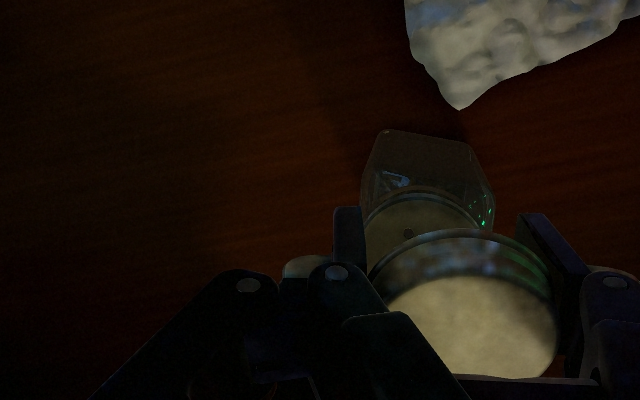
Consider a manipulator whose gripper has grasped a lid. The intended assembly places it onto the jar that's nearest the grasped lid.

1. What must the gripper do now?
Tilt the lid's tail end 24 degrees nearer to the camera, pivoting on its leading end. Shift the lid 7.4 mm to the left and 2.8 mm further from the camera. Then slide it straight on.
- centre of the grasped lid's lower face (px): (456, 303)
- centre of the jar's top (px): (421, 267)
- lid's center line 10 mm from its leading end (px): (463, 337)
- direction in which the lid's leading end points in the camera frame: [0.02, -0.60, 0.80]
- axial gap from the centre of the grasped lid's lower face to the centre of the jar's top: 35.5 mm
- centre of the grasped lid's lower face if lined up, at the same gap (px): (427, 318)
